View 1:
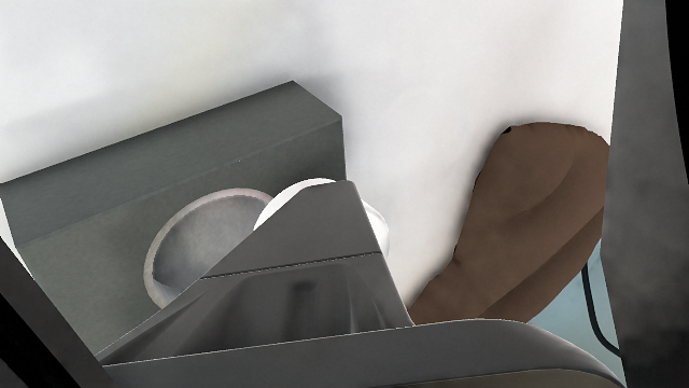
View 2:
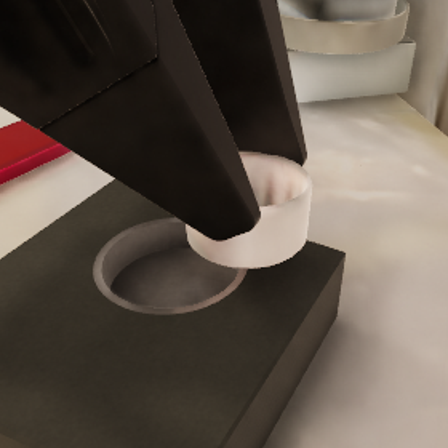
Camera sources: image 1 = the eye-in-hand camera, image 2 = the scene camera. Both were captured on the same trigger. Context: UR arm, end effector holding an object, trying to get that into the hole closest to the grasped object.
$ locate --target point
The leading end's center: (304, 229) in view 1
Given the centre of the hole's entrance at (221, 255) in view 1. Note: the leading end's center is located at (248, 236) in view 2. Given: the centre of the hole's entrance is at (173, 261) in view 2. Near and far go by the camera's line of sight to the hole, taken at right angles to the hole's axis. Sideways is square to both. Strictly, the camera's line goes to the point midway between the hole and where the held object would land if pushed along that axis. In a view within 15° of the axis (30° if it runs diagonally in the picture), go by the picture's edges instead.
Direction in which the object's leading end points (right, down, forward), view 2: [-0.06, 0.80, 0.60]
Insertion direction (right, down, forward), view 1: [-0.56, -0.50, 0.67]
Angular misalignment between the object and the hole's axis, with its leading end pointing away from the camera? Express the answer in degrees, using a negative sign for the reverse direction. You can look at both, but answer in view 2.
-5
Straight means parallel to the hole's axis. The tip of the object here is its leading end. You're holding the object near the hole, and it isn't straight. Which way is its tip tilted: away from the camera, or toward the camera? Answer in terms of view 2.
toward
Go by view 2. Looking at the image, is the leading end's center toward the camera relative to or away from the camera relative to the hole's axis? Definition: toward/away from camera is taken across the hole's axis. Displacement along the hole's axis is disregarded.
Toward
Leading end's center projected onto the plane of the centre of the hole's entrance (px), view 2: (248, 269)
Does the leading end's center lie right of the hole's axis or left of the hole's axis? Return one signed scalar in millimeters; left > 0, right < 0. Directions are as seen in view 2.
-18
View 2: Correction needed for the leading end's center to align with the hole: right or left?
Left
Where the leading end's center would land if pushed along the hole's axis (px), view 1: (283, 207)
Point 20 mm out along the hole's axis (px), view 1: (260, 308)
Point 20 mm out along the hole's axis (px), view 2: (163, 190)
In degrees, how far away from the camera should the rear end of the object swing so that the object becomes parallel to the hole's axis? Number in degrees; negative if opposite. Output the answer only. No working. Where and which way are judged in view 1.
5
